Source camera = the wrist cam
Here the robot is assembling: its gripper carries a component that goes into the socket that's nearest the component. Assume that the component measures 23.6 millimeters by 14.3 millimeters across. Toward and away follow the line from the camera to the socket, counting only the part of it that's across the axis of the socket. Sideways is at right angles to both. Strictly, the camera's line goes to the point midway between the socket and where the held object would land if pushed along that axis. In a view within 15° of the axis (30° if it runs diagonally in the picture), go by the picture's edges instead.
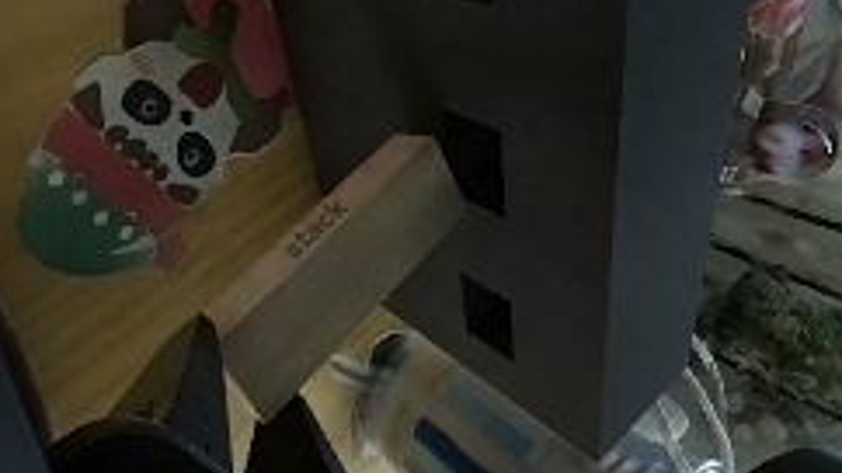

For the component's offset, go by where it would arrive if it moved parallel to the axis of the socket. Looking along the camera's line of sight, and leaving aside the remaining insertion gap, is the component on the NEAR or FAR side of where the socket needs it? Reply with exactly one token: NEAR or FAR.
FAR

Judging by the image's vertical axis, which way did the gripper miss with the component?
Up

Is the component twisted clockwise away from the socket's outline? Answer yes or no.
No

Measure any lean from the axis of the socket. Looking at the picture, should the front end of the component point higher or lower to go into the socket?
lower
